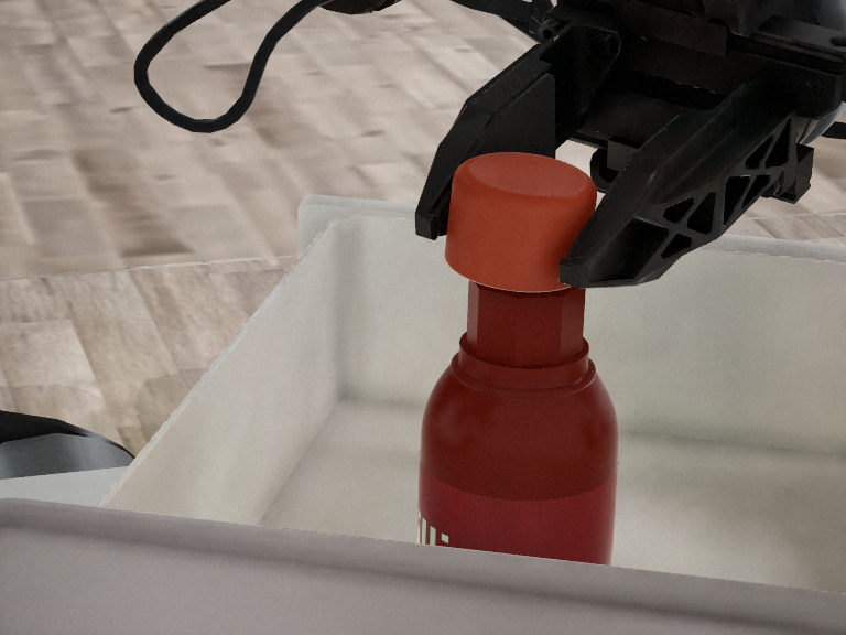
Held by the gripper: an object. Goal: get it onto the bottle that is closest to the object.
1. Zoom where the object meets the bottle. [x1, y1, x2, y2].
[350, 120, 620, 390]
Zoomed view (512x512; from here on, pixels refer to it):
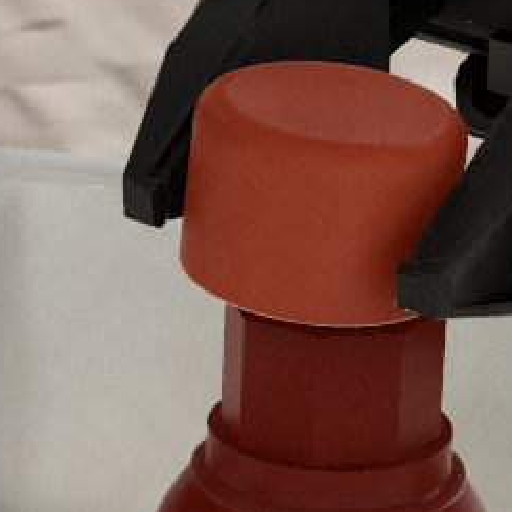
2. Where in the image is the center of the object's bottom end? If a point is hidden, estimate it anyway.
[313, 271]
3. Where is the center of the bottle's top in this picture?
[334, 299]
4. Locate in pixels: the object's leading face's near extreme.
[309, 325]
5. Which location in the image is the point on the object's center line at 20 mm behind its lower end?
[334, 105]
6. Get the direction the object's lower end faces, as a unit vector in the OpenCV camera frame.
[-0.10, 0.91, 0.41]
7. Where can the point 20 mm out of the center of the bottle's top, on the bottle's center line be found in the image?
[342, 130]
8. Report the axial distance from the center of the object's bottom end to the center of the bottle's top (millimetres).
3.4 mm
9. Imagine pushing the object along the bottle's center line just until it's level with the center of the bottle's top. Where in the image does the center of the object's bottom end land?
[311, 299]
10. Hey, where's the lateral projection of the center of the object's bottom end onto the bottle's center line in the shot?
[335, 271]
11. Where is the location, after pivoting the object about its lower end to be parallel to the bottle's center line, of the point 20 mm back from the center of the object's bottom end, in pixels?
[321, 101]
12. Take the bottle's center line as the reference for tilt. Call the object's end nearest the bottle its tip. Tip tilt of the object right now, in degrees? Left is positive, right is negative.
+4°
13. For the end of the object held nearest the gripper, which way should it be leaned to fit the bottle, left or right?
left
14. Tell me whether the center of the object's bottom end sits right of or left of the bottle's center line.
Left
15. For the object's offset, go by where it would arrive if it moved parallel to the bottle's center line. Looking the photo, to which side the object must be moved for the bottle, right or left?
Right
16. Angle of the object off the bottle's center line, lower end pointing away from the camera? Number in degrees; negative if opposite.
3
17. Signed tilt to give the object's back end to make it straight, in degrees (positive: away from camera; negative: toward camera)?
+3°
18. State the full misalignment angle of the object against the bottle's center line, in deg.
5°
